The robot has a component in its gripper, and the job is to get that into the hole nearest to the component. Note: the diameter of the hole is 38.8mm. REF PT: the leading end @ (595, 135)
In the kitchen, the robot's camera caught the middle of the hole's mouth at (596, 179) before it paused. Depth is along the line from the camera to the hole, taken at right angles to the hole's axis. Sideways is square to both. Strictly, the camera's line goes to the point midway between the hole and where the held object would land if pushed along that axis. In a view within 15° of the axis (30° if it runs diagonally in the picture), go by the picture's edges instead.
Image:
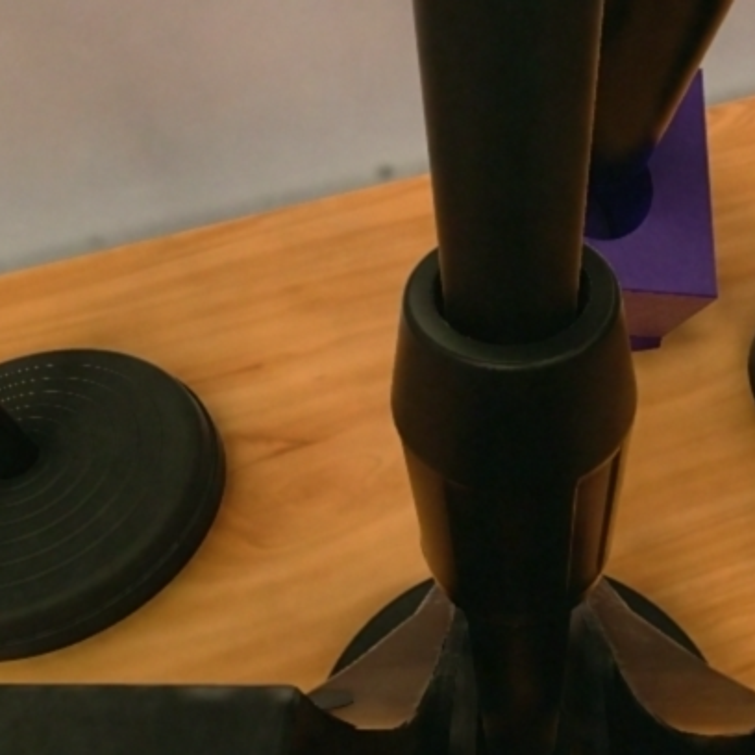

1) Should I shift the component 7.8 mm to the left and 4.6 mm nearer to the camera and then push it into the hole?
No. That move goes the wrong way. Swing the component's back end 9° to the right, pivoting on its leading end. Shift the component 7.8 mm to the right and 4.6 mm nearer to the camera. Then guide it straight in.
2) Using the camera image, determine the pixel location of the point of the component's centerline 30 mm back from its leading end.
(629, 51)
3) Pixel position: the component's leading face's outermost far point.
(624, 95)
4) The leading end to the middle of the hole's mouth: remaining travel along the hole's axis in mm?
8.7 mm
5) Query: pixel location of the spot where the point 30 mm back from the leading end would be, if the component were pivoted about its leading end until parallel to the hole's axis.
(643, 62)
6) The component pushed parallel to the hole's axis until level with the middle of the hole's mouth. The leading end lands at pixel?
(584, 152)
